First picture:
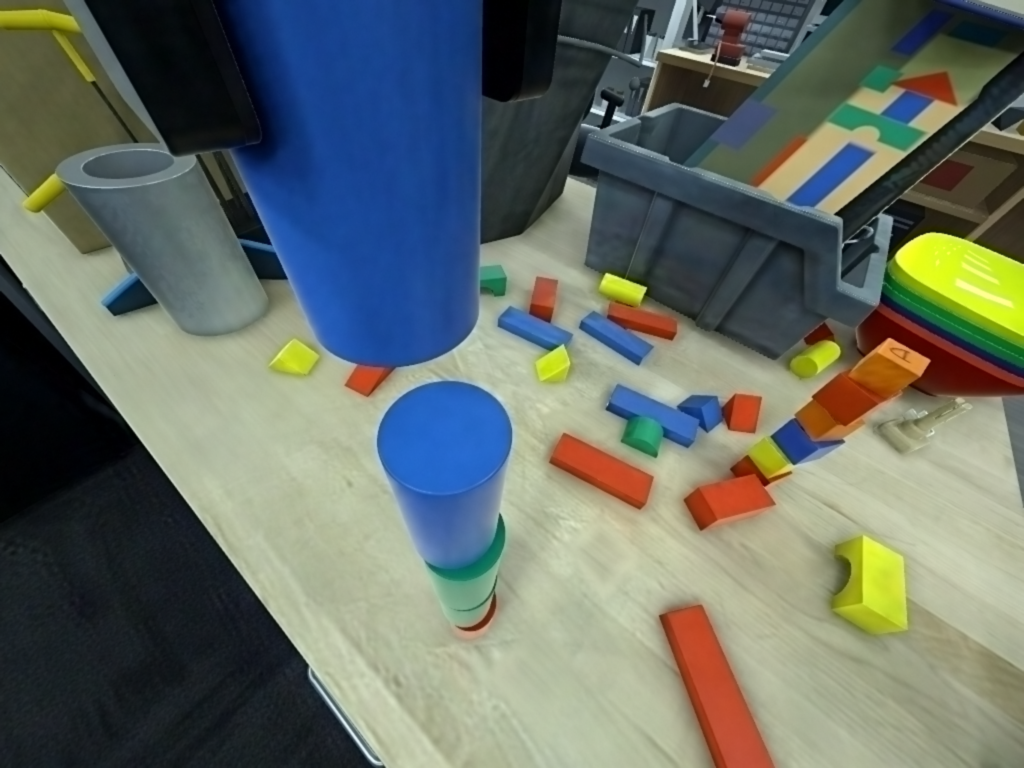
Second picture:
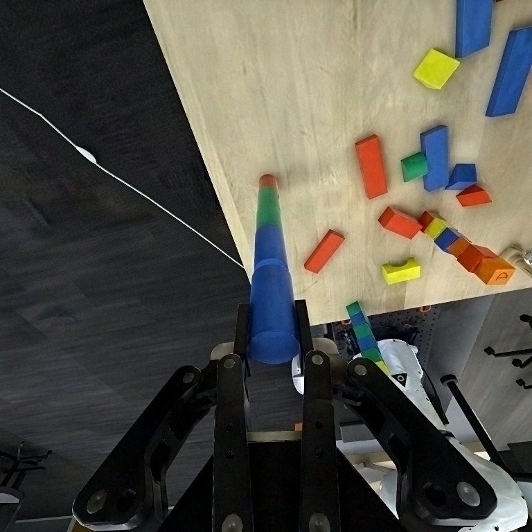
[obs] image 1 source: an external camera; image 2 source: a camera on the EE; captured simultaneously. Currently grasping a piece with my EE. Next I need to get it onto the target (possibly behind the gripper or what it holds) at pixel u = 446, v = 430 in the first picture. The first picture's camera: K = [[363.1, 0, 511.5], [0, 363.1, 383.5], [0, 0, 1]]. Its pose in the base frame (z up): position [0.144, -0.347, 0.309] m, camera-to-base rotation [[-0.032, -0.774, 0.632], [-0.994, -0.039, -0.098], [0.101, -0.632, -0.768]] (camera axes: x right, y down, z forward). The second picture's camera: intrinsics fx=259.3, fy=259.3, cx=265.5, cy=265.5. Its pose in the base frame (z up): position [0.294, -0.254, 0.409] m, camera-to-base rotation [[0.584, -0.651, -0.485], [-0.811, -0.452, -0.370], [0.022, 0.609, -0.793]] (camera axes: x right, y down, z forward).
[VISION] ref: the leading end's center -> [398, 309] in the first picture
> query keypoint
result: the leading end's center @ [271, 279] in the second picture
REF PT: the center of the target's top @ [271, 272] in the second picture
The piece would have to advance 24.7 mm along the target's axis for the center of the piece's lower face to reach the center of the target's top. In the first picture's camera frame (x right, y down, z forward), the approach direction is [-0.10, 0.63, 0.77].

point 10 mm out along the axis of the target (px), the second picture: [271, 280]
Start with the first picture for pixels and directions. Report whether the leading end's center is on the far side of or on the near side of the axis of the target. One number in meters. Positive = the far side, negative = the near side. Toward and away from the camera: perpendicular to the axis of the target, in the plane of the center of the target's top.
0.0117
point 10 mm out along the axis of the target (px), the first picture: [444, 403]
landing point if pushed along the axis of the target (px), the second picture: [270, 259]
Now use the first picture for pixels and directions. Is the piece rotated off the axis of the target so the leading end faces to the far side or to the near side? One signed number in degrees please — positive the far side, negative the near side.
-1
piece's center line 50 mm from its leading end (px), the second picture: [273, 334]
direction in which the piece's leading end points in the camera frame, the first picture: [-0.08, 0.64, 0.77]
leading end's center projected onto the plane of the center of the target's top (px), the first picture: [413, 392]
